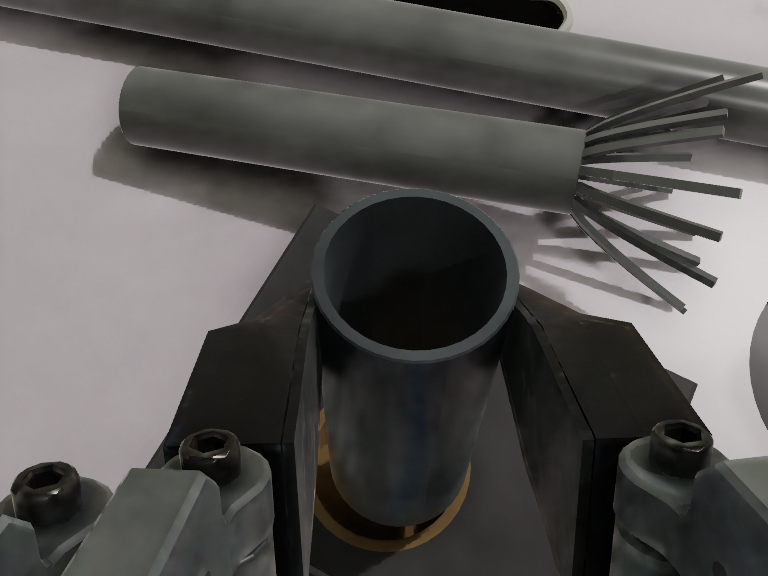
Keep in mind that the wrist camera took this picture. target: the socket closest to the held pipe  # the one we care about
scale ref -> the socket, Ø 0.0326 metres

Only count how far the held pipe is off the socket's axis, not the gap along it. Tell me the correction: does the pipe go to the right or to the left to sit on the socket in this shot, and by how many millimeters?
To the left, 3 millimeters

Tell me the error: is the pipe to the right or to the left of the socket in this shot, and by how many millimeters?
To the right, 3 millimeters

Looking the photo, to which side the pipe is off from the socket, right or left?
Right

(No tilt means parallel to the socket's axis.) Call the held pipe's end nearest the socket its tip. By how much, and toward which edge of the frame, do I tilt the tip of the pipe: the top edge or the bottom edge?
8° toward the top edge
